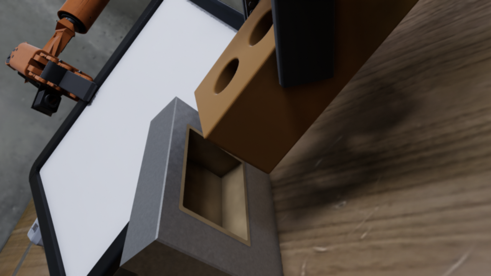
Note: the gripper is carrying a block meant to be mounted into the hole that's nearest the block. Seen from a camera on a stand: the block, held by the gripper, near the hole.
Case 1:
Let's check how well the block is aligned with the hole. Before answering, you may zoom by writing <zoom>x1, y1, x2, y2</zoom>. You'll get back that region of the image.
<zoom>90, 26, 340, 276</zoom>
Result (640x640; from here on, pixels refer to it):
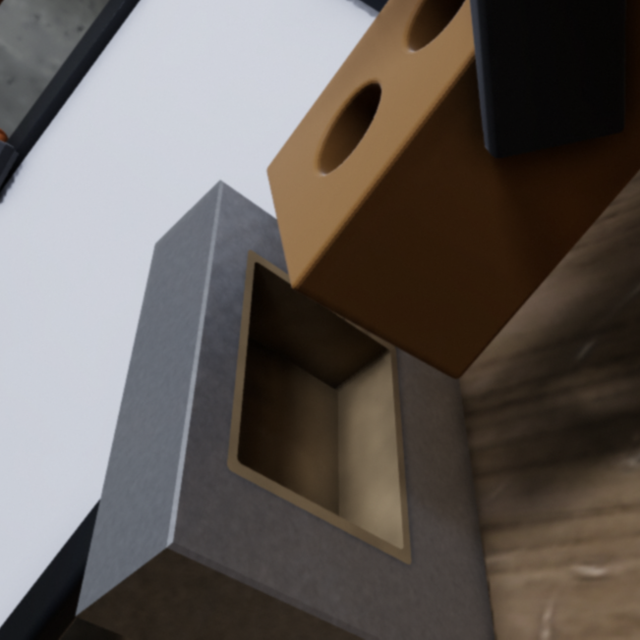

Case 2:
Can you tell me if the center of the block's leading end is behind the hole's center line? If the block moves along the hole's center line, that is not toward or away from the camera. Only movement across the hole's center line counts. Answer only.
no

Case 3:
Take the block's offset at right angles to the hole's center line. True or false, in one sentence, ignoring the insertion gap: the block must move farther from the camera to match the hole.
True, it must move farther from the camera.

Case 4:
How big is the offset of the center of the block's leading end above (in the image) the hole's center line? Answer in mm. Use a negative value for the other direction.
16.6

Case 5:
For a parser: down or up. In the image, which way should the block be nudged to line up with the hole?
down

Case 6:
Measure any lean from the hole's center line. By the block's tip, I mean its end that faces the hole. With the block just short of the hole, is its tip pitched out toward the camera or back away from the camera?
Out toward the camera
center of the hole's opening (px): [325, 397]
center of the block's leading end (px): [353, 269]
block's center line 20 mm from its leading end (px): [415, 190]
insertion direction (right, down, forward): [-0.70, 0.57, 0.44]
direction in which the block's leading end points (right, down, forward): [-0.60, 0.75, 0.29]
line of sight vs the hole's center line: 57°
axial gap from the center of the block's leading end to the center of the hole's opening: 24.7 mm
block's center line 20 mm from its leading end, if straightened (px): [426, 208]
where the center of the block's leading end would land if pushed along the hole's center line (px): [272, 337]
